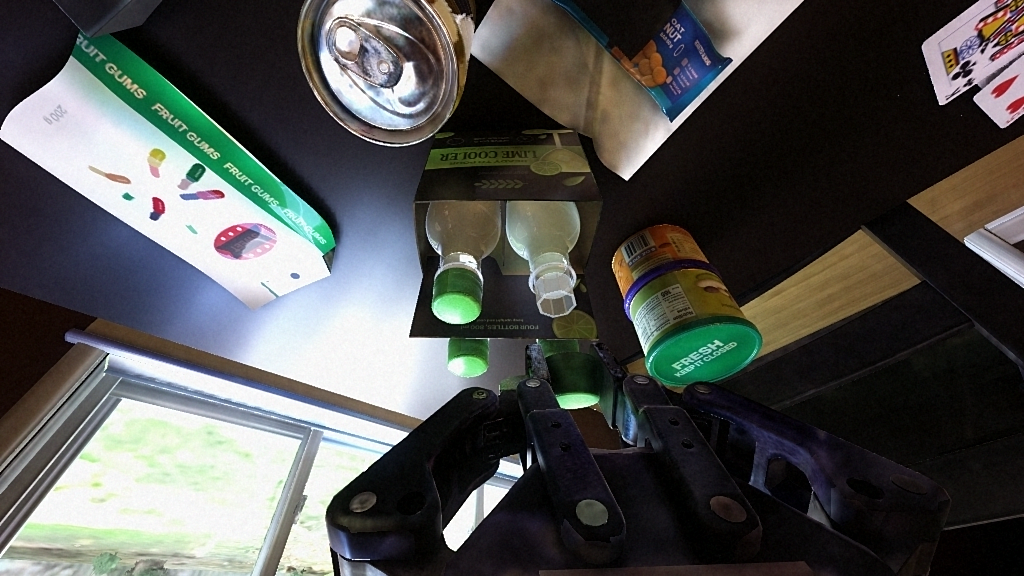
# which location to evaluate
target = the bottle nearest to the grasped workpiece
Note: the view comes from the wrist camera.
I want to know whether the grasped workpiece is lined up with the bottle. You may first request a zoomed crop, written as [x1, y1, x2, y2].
[470, 240, 660, 430]
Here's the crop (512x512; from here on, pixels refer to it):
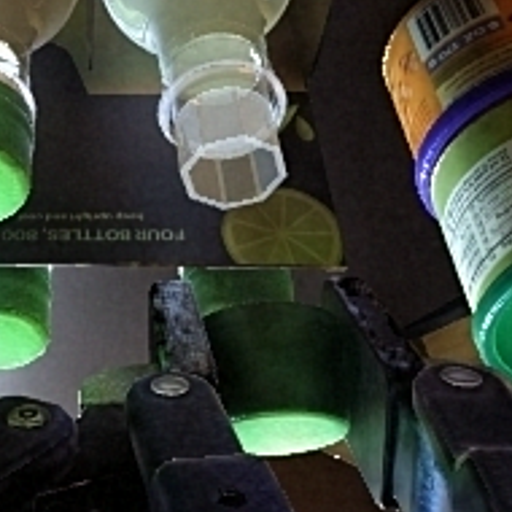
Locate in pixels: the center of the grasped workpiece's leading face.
(261,331)
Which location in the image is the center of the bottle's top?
(233,173)
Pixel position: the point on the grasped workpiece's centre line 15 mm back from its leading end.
(272,420)
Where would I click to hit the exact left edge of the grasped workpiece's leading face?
(185,338)
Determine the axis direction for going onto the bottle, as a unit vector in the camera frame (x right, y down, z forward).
[-0.04, -0.70, 0.71]
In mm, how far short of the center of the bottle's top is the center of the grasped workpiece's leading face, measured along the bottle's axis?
34.5 mm
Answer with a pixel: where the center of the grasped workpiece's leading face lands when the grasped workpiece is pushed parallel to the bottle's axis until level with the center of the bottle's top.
(235,180)
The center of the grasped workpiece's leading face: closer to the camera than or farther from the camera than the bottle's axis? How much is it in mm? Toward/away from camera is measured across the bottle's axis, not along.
Farther, 2.2 mm
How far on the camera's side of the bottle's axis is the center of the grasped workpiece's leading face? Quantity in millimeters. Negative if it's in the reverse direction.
-2.2
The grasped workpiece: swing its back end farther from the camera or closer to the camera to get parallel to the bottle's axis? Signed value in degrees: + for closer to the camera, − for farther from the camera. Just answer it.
12
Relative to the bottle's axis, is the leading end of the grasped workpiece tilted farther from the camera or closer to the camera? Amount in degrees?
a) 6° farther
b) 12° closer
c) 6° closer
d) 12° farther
b
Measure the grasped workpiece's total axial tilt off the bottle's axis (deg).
12°
